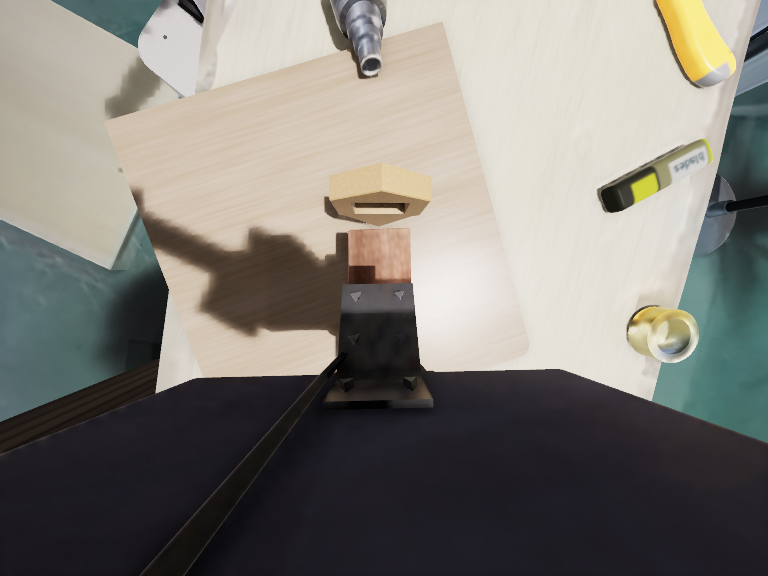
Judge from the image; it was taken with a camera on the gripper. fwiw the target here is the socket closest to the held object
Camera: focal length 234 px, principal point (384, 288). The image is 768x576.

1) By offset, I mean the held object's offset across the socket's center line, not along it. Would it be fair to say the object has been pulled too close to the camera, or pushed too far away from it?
pulled
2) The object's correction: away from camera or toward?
Away from the camera.
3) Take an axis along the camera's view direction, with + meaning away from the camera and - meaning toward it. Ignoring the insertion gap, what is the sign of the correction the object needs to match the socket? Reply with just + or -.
+
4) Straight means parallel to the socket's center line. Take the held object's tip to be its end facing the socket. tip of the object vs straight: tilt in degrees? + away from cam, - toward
+6°
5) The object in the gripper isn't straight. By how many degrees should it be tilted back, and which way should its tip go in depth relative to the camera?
6°, tip toward the camera
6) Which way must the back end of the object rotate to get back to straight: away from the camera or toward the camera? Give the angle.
Away from the camera, 6°
